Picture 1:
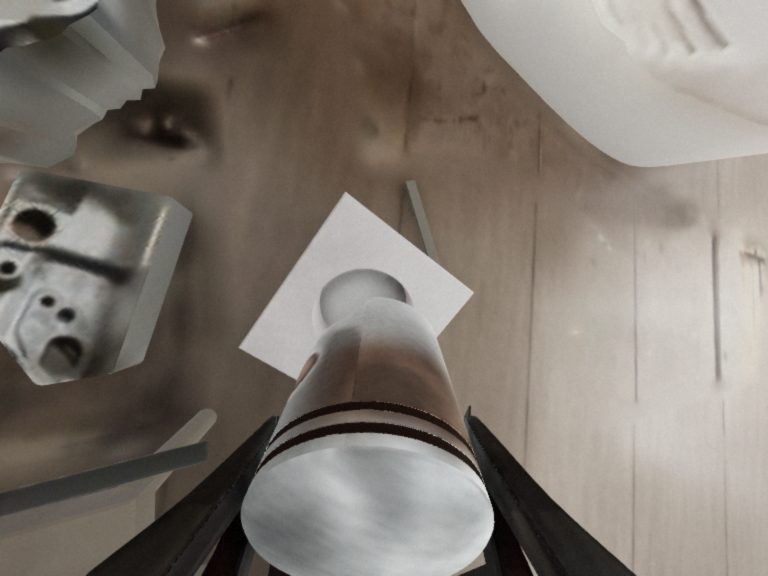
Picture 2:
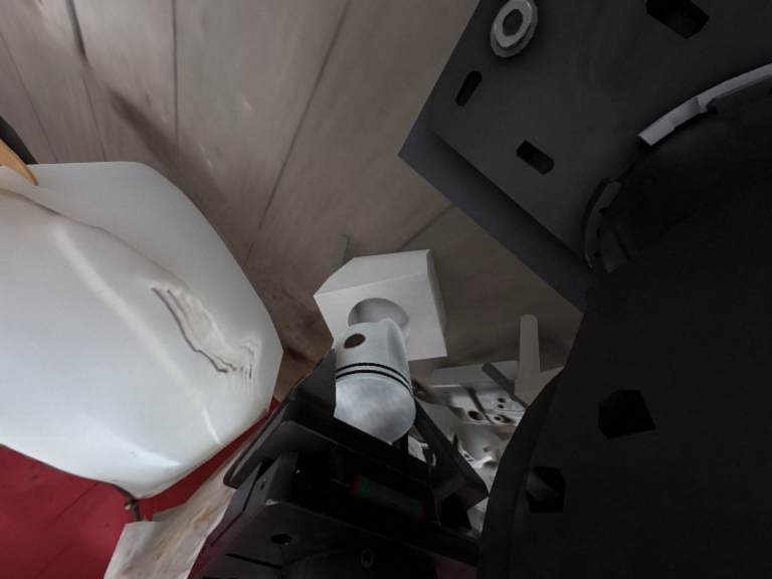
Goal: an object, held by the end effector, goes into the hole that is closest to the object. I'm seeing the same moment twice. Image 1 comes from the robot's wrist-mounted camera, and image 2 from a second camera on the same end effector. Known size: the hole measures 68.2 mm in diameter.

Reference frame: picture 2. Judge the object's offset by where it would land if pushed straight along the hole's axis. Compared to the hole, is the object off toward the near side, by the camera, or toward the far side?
Toward the near side, 6.1 mm.
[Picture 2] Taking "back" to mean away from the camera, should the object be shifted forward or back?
back
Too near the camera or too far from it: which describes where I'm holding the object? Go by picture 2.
Too near the camera.
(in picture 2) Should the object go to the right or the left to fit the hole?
It should go to the right.
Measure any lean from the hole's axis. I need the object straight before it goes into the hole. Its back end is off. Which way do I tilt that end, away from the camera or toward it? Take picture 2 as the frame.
Away from the camera.
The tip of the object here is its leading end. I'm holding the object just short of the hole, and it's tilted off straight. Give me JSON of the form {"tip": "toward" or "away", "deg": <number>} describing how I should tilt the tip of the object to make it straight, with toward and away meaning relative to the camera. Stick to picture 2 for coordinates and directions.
{"tip": "toward", "deg": 6}
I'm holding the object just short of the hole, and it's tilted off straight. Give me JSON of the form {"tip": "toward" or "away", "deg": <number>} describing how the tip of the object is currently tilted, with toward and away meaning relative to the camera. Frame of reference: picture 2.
{"tip": "away", "deg": 6}
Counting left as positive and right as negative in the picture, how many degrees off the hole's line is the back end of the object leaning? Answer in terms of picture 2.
-8°
